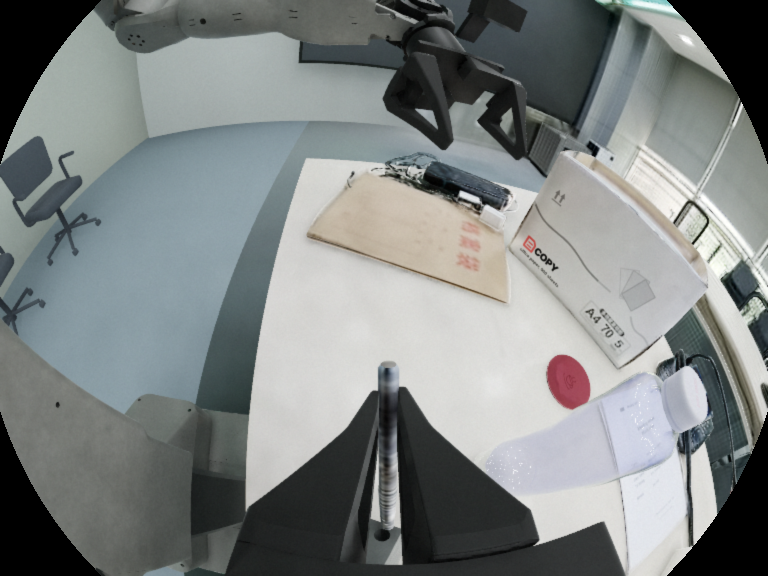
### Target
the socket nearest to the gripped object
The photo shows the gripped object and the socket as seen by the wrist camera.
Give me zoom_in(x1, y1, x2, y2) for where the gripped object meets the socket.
zoom_in(320, 470, 420, 570)
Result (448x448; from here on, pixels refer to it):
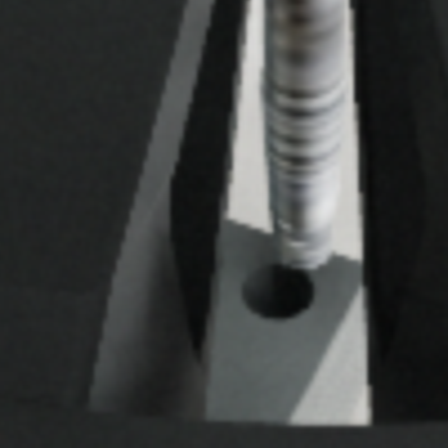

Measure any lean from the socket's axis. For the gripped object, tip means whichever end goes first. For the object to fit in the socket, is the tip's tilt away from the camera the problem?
Yes

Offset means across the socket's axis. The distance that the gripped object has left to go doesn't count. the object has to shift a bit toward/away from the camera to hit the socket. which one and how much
toward, 4.0 mm

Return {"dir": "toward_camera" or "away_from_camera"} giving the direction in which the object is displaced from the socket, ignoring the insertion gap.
{"dir": "away_from_camera"}

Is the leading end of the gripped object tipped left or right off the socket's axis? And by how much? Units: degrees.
left, 2°
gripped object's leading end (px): x=302, y=250
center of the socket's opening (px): x=277, y=291
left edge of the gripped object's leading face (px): x=272, y=251
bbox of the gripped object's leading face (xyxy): [273, 227, 331, 273]
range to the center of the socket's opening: 20.7 cm
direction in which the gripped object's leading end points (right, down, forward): [0.00, 0.97, 0.23]
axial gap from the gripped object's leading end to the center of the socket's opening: 6.3 mm
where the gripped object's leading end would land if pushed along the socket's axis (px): x=303, y=268
